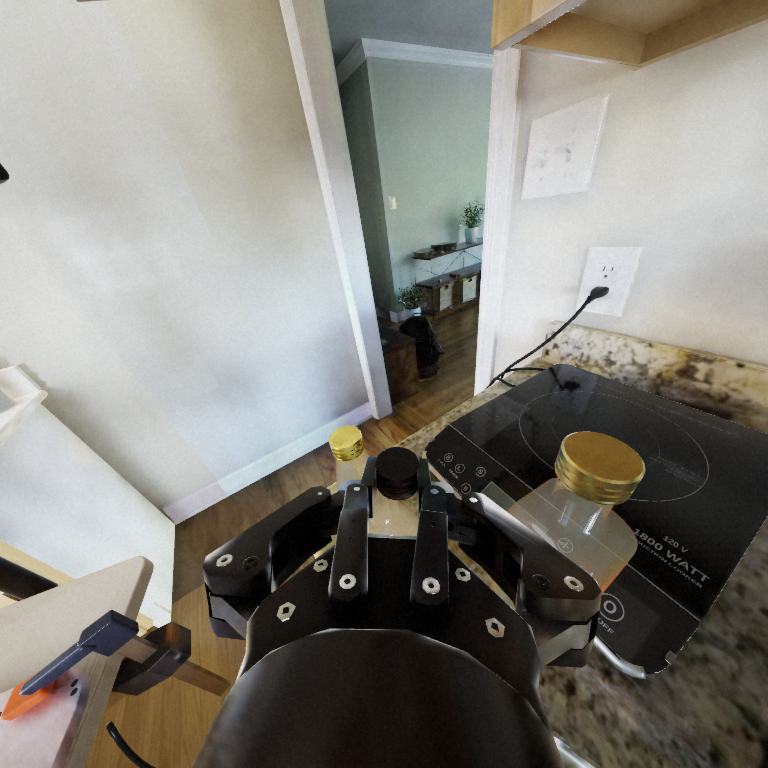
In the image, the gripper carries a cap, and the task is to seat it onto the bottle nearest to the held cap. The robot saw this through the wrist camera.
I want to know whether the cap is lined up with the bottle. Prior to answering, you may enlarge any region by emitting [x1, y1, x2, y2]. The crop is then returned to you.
[350, 410, 480, 540]
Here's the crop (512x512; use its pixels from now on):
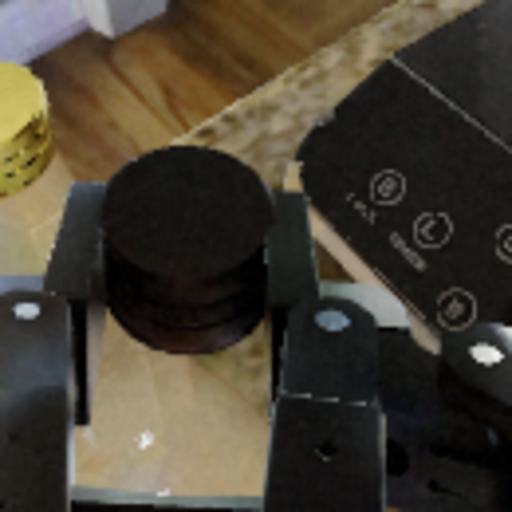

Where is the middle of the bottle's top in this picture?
(120, 357)

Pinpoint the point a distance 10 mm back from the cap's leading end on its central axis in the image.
(187, 240)

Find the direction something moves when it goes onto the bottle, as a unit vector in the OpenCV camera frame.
[0.14, 0.82, 0.55]

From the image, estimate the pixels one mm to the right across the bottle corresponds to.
5.3

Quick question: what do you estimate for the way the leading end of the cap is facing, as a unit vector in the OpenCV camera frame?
[0.04, 0.84, 0.53]

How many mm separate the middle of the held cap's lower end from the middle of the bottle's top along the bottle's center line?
24.5 mm

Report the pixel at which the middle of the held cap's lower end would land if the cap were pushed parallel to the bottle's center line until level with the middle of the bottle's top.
(202, 360)

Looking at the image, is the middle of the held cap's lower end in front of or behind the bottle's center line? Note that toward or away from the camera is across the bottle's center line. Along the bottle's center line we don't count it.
in front

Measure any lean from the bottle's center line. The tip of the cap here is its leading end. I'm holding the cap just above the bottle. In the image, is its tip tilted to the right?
No

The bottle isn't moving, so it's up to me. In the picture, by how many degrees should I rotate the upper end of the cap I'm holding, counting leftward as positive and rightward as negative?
6°

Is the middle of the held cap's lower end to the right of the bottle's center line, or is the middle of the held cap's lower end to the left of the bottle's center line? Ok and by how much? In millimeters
right, 14.9 mm

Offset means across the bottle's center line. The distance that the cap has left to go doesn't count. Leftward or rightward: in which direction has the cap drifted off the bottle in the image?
Rightward

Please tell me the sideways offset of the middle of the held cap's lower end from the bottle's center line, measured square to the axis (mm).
15.7 mm
